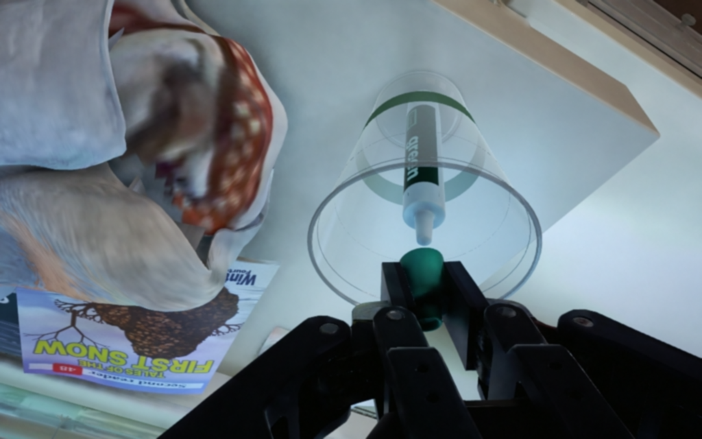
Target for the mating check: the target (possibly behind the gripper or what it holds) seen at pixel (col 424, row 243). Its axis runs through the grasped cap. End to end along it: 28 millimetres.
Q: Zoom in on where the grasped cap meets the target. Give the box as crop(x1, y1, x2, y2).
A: crop(370, 210, 490, 330)
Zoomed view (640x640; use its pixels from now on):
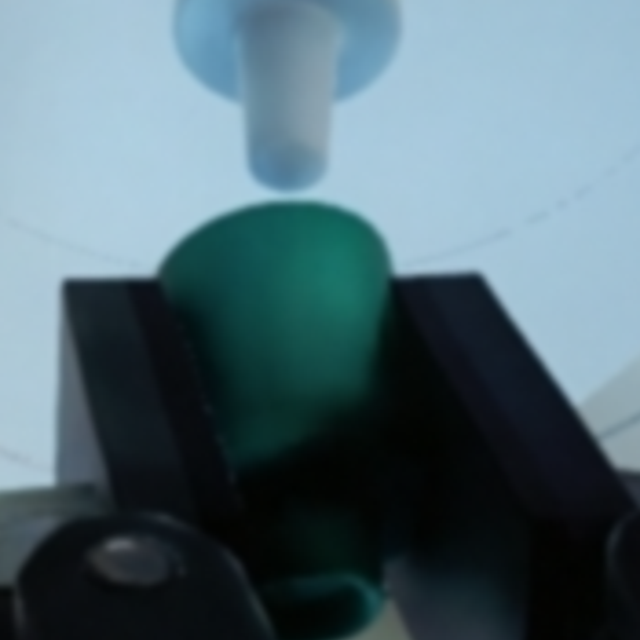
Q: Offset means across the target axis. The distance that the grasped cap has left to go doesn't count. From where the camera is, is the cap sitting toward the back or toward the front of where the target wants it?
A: back
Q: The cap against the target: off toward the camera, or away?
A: away
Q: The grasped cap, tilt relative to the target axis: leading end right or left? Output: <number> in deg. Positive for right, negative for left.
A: -5
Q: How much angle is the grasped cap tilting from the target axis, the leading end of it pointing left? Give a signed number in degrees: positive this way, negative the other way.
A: 5
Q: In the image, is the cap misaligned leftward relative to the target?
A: Yes
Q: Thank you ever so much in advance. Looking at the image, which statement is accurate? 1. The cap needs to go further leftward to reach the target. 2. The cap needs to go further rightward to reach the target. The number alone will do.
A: 2
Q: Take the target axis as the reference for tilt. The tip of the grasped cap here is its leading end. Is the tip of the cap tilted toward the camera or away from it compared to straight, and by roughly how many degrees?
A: Toward the camera, 4°
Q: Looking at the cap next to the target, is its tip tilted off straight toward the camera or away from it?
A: Its tip is tilted off toward the camera.
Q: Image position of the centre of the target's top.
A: x=288, y=179
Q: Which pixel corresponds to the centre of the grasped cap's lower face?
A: x=267, y=272
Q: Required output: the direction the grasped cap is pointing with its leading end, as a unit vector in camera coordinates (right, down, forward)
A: [0.01, -0.73, 0.69]
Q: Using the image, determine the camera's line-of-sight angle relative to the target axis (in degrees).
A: 46°
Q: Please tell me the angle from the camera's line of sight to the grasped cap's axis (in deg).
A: 52°
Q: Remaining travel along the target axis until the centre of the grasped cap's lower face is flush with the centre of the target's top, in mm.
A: 8.3 mm
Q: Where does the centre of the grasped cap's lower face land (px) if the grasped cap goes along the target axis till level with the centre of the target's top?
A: x=266, y=188
